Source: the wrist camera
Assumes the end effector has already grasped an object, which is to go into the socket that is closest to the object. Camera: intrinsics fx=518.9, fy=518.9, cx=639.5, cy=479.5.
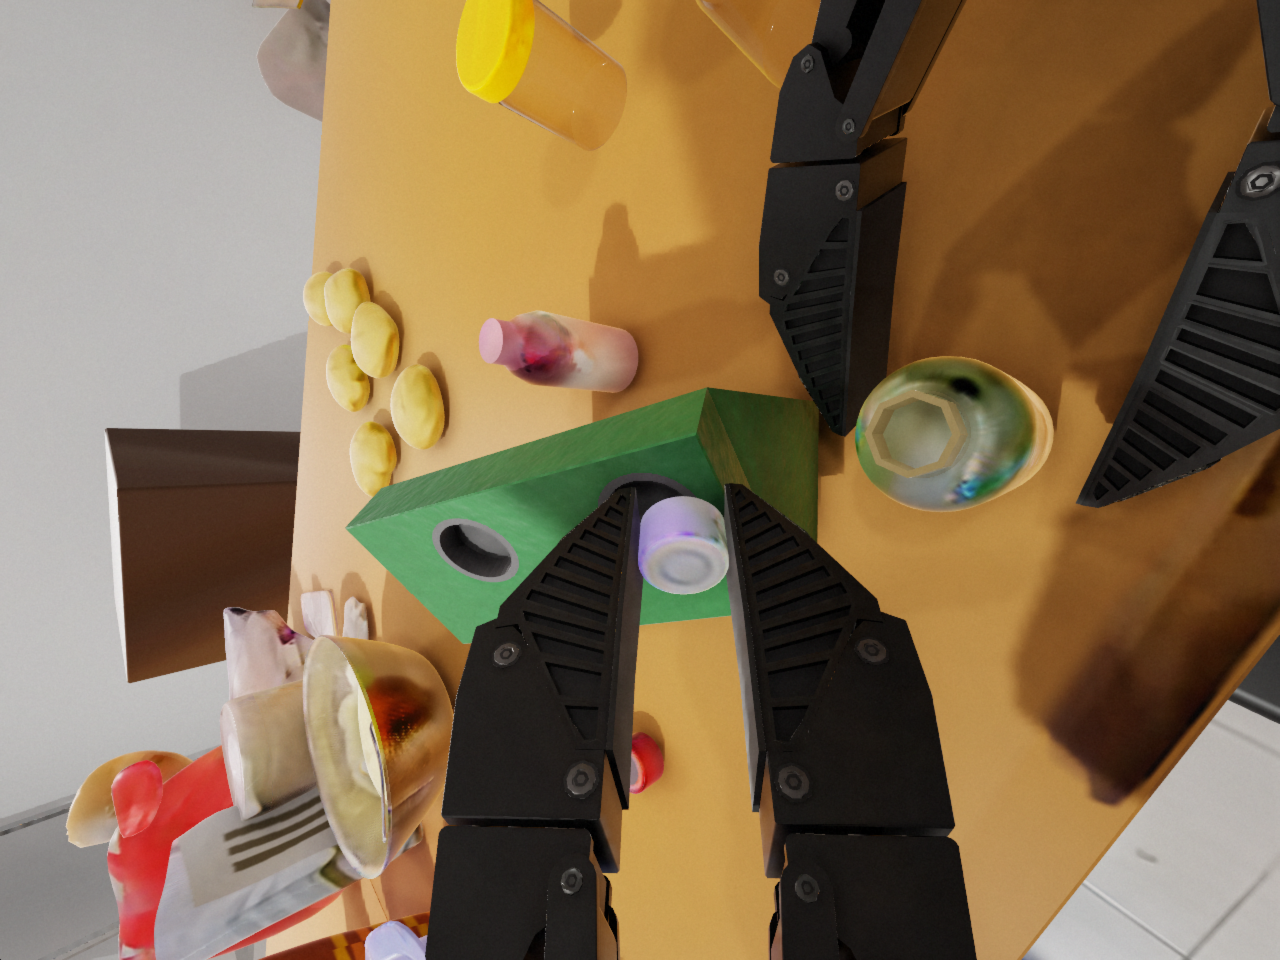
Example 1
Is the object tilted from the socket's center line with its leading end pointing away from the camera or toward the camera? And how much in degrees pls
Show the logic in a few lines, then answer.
Leading end at [682, 525]
10 mm back along its center line: [683, 552]
If it were straight, that would be at [676, 552]
The difference has a component of 1.2 px toward the camera
At about 2.59 px/mm, that's 1.2 / 2.59 = 0.5 mm
Its rear end leans asin(0.5 / 10) = 3° that way, so its leading end points away from the camera
Final answer: away, 3 degrees
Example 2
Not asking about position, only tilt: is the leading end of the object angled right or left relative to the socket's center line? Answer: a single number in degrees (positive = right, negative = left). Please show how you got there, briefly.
Leading end at [682, 525]
10 mm back along its center line: [683, 552]
If it were straight, that would be at [676, 552]
The difference has a component of 6.3 px right
At about 3.87 px/mm, that's 6.3 / 3.87 = 1.6 mm
Its rear end leans asin(1.6 / 10) = 9° that way, so its leading end points left
Final answer: -9
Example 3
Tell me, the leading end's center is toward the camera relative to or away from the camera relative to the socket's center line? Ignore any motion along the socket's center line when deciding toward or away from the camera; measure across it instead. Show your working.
Leading end at [682, 525], socket at [650, 515]
Gap along the axis ≈ 2.6 mm
Pushed straight in, it lands at [683, 519]
Its miss has a component of 5.1 px toward the camera
Scale that way ≈ 2.54 px/mm
Offset = 5.1 / 2.54 = 2.0 mm
Final answer: toward
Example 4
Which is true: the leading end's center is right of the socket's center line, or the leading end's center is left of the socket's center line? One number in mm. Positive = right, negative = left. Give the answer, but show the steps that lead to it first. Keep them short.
Leading end at [682, 525], socket at [650, 515]
Gap along the axis ≈ 2.6 mm
Pushed straight in, it lands at [683, 519]
Its miss has a component of 32.9 px right
Scale that way ≈ 3.58 px/mm
Offset = 32.9 / 3.58 = 9.2 mm
Final answer: 9.2
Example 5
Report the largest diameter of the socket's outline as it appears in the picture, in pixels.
91 px
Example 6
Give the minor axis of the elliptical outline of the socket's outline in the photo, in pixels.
64 px
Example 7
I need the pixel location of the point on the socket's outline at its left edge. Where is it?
[606, 504]
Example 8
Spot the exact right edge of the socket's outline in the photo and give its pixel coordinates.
[694, 527]
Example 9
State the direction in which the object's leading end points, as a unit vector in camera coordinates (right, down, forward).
[0.05, -0.62, 0.78]
